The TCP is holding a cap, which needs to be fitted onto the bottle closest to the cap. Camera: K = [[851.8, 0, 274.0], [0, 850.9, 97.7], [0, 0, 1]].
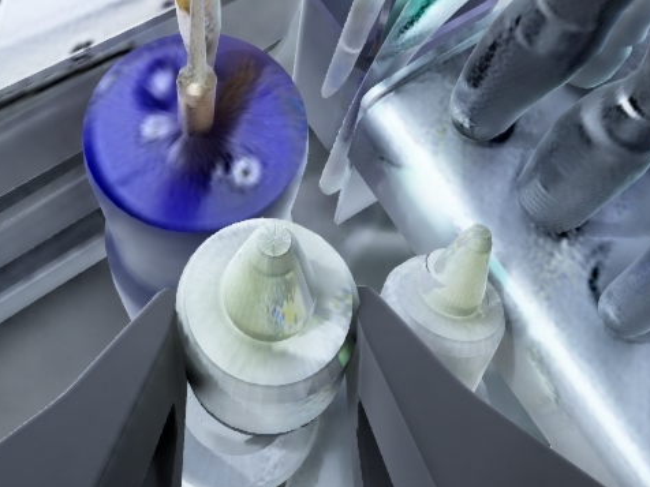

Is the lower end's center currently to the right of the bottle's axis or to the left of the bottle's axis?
Right
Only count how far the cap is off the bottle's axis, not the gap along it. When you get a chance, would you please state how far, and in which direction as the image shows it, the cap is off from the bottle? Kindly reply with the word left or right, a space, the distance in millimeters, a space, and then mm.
right 3.7 mm
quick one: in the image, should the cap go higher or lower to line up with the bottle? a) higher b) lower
a
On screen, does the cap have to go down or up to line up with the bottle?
Up
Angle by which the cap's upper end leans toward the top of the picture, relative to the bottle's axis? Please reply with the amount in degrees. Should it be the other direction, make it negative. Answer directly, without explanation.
7
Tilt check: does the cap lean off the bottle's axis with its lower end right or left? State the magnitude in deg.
Right, 1°
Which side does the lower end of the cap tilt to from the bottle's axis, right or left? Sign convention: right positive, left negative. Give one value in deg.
1
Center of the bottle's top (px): (237, 377)
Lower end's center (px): (263, 352)
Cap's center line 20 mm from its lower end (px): (264, 302)
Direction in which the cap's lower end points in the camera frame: [-0.02, 0.55, 0.83]
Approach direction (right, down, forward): [-0.04, 0.44, 0.90]
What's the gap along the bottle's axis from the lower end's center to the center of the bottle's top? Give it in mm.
Unclear from nearly end-on: about 27 to 43 mm. A side view would help.
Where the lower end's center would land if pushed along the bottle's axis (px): (258, 383)
